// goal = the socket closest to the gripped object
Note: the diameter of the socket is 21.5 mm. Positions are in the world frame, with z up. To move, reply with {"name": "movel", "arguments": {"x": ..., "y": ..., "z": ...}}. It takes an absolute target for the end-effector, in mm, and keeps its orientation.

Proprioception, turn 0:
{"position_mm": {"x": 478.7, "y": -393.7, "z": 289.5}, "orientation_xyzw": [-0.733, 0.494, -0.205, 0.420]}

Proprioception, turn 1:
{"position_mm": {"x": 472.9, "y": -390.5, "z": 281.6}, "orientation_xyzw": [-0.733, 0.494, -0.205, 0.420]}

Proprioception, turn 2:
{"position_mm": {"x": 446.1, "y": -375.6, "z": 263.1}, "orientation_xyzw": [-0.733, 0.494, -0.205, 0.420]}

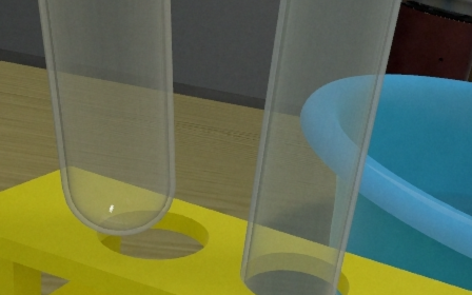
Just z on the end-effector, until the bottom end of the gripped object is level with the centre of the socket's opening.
{"name": "movel", "arguments": {"x": 446.1, "y": -375.6, "z": 260.7}}

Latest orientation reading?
[-0.733, 0.494, -0.205, 0.420]

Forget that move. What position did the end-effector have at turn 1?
{"x": 472.9, "y": -390.5, "z": 281.6}

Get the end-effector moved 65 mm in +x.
{"name": "movel", "arguments": {"x": 511.1, "y": -375.6, "z": 263.1}}
